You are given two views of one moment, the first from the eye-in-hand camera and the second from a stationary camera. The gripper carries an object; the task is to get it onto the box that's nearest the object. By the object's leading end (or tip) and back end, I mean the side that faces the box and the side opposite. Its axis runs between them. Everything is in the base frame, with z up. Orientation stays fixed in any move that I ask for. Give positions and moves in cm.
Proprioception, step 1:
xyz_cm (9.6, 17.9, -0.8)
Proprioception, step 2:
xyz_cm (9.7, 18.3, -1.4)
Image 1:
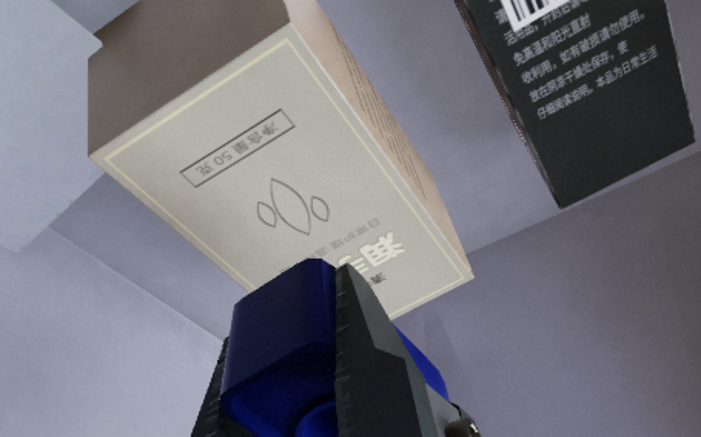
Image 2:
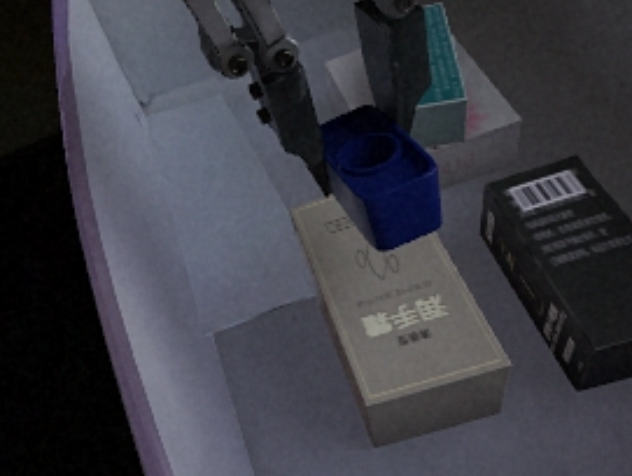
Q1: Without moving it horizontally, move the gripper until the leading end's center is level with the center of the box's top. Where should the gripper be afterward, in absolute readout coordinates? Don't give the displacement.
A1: (9.7, 18.3, -5.2)

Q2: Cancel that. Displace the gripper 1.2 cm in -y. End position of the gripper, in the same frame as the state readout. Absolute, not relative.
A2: (9.7, 17.1, -1.4)

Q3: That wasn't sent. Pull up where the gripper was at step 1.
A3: (9.6, 17.9, -0.8)

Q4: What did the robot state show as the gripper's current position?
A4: (9.7, 18.3, -1.4)
